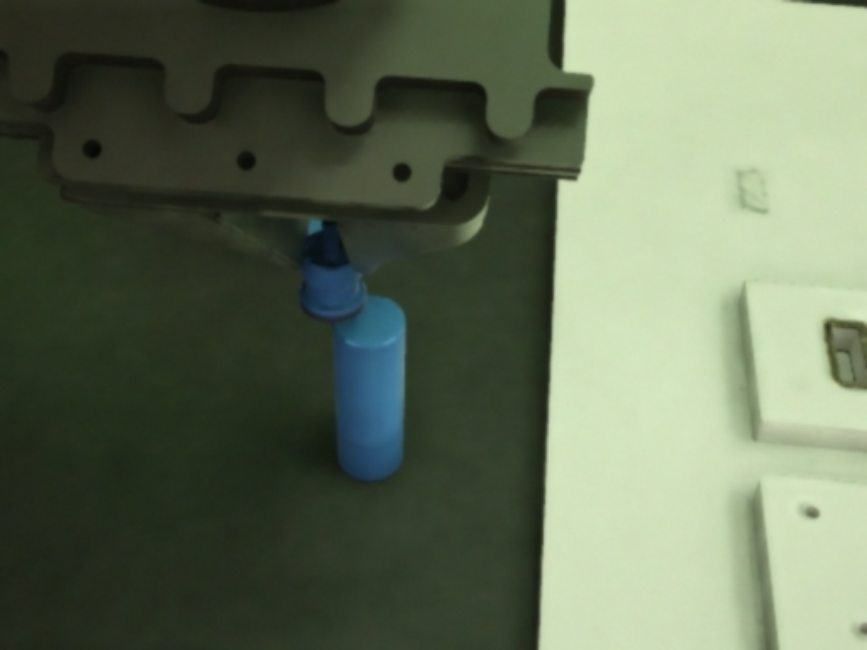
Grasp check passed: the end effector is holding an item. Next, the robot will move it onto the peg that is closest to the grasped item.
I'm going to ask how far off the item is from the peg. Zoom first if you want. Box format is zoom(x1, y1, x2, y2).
zoom(190, 110, 450, 370)
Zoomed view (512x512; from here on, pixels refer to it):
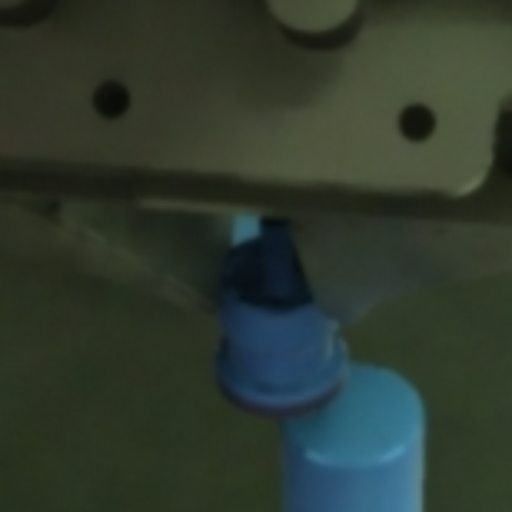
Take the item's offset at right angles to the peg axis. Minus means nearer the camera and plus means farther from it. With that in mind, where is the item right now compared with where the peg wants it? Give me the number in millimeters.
+1 mm
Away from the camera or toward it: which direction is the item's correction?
Toward the camera.
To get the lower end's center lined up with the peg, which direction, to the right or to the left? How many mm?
8 mm right
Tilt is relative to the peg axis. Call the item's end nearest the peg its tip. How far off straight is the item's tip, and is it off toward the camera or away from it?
2.7°, toward the camera
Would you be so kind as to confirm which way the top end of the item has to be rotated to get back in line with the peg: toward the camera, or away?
Toward
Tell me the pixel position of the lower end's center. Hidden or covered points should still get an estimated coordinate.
x=281, y=376
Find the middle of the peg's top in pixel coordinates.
x=351, y=411
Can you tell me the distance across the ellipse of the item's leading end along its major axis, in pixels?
132
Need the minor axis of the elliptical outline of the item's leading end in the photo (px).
88
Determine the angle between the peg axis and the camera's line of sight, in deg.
43.9
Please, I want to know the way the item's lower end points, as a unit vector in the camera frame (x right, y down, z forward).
[-0.04, 0.72, 0.69]
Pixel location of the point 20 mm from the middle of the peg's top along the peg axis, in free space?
x=350, y=278
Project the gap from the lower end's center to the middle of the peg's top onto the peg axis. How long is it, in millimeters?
5 mm
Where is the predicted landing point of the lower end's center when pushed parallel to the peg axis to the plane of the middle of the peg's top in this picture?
x=282, y=405
